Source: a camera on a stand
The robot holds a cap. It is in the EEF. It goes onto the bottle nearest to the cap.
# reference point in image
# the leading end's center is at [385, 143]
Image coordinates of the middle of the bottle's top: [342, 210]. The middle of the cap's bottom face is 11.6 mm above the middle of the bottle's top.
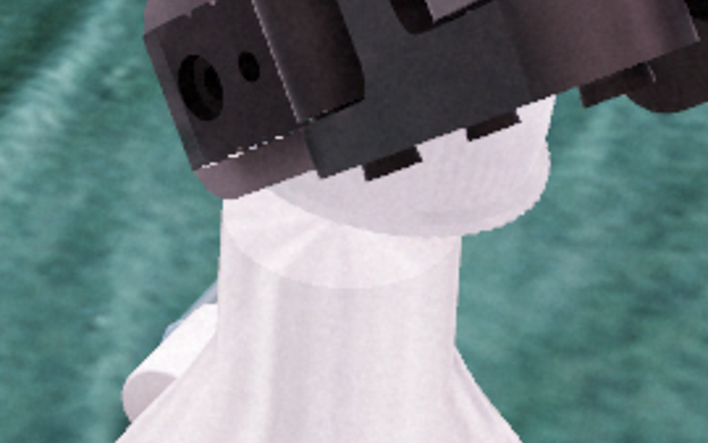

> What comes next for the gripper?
Swing the cap's top 7° left and 5° closer to the camera, pivoting on its leading end. Move the cap 4 mm left and 3 mm farther from the camera. Then guide it straight on.
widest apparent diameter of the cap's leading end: 331 px
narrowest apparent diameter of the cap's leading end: 171 px
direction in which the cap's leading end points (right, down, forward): [-0.18, 0.81, 0.56]
